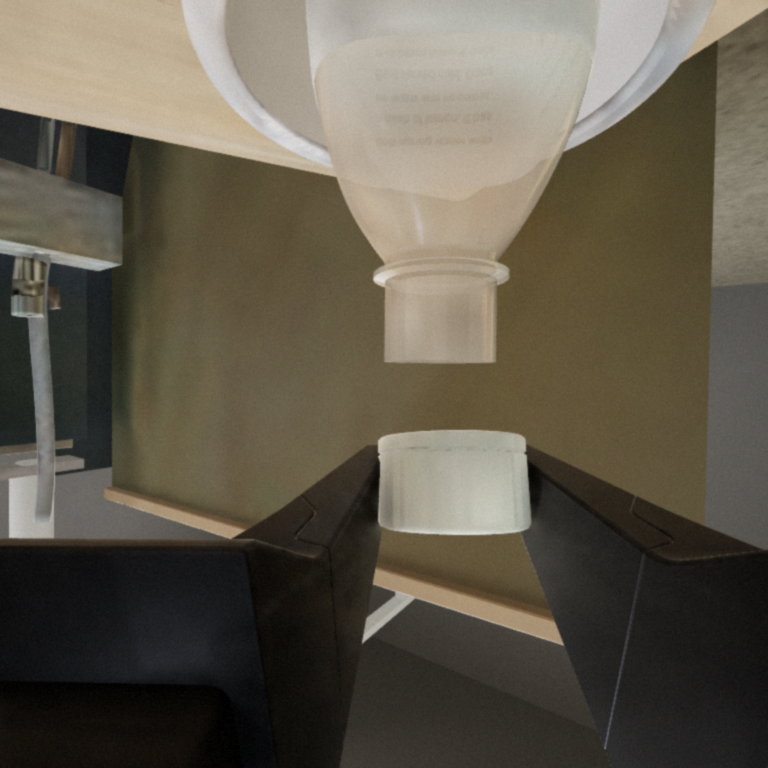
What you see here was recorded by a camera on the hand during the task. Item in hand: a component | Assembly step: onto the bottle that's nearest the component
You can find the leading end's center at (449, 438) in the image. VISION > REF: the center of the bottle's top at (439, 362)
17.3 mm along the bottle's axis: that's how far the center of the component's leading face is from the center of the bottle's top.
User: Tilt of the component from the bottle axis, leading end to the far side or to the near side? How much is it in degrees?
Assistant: Far side, 14°
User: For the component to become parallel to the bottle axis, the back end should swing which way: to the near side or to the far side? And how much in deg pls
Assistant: Far side, 14°
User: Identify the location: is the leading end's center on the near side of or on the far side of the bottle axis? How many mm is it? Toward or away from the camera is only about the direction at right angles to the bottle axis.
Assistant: Can't tell exactly from this view: probably between 13.0 mm to the near side and 14.0 mm to the far side. A closer look or another angle would help.
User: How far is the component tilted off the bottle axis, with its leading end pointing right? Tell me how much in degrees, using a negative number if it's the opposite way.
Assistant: -2
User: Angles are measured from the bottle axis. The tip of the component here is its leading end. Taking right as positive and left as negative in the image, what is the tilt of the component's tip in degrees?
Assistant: -2°
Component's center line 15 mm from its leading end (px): (452, 508)
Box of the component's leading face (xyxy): [378, 429, 525, 445]
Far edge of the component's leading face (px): (449, 445)
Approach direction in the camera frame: [0.01, -1.00, -0.02]
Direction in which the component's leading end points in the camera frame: [0.00, -0.97, 0.23]
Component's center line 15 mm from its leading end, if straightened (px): (449, 505)
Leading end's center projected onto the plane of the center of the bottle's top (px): (450, 362)
